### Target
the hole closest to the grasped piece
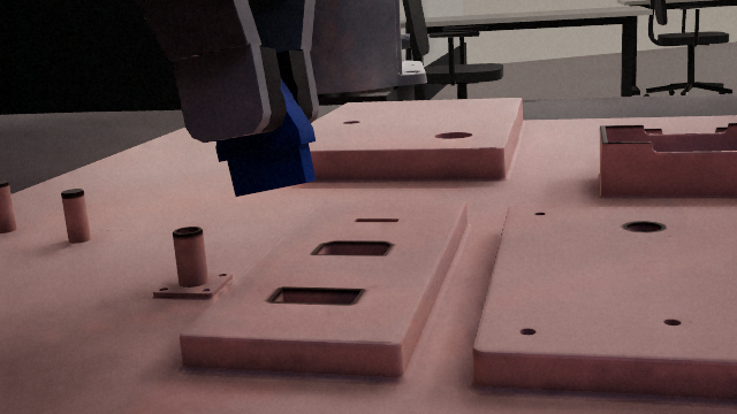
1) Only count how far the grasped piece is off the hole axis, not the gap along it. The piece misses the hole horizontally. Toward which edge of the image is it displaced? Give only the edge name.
left
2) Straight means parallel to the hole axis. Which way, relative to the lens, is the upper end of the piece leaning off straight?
Away from the lens
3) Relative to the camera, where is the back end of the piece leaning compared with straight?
Away from the camera
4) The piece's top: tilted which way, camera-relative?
Away from the camera.
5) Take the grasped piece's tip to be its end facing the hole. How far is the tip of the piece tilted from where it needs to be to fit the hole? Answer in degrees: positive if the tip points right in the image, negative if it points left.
+7°
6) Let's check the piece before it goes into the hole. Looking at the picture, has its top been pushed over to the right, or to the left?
Left
